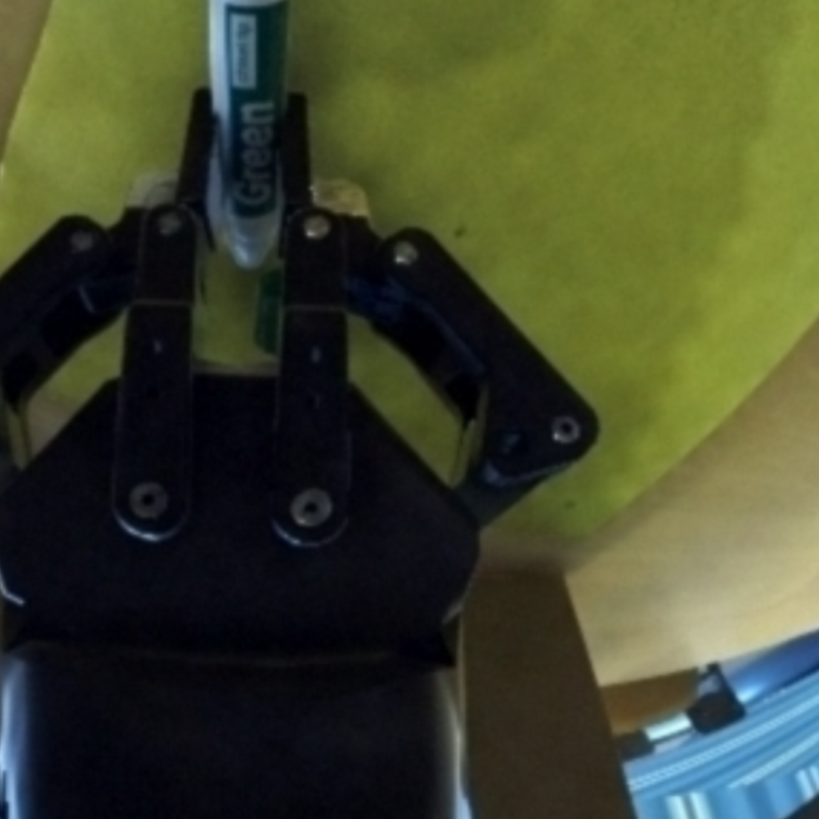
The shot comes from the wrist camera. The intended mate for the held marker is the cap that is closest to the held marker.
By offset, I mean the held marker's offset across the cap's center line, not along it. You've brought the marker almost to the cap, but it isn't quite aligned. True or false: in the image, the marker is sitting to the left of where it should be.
True
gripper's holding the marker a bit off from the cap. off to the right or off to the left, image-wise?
to the left
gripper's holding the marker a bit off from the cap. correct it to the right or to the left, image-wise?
to the right
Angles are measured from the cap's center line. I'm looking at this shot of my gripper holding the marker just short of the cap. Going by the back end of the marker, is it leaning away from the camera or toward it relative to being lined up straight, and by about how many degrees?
Toward the camera, 13°
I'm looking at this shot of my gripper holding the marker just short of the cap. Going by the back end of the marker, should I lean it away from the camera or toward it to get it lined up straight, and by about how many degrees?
Away from the camera, 13°
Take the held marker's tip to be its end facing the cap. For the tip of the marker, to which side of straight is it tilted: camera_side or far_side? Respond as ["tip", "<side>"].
["tip", "far_side"]
